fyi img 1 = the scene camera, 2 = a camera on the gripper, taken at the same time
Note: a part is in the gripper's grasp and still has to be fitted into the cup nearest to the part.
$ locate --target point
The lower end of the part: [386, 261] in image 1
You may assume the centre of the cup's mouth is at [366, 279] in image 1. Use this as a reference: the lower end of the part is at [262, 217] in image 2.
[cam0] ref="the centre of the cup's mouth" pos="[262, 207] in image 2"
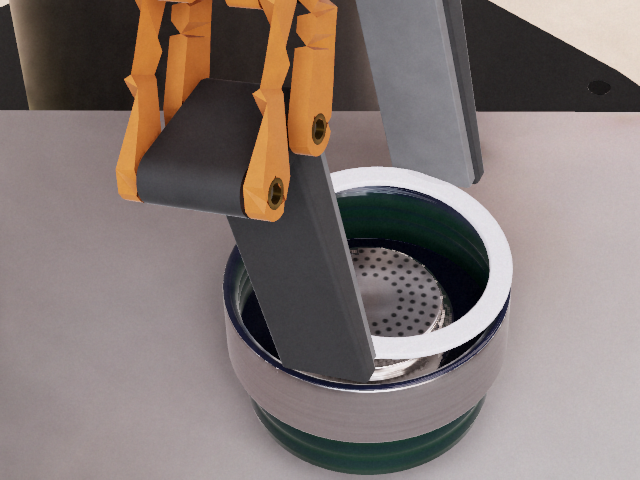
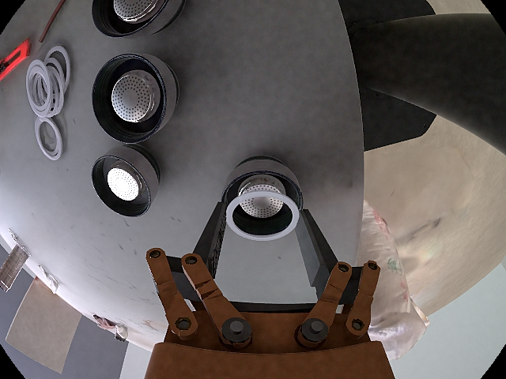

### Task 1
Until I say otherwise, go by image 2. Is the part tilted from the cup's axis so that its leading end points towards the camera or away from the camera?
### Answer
towards

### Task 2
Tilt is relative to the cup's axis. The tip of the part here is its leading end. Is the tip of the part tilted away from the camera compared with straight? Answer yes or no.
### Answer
no

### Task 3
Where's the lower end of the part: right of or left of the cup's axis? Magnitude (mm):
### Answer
0 mm

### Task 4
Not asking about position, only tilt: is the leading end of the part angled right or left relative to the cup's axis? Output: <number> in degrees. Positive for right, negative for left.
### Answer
+1

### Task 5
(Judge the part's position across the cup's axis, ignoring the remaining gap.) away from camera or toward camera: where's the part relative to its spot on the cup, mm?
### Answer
away from camera, 5 mm
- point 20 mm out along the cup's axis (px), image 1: [366, 218]
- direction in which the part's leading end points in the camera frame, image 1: [-0.06, 0.67, 0.74]
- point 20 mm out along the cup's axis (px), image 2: [262, 224]
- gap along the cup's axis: 7 mm
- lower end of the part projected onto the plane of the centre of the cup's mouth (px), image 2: [262, 211]
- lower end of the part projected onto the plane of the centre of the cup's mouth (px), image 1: [386, 282]

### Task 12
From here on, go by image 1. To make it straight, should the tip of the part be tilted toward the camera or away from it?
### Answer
The tip should be tilted 3° toward the camera.
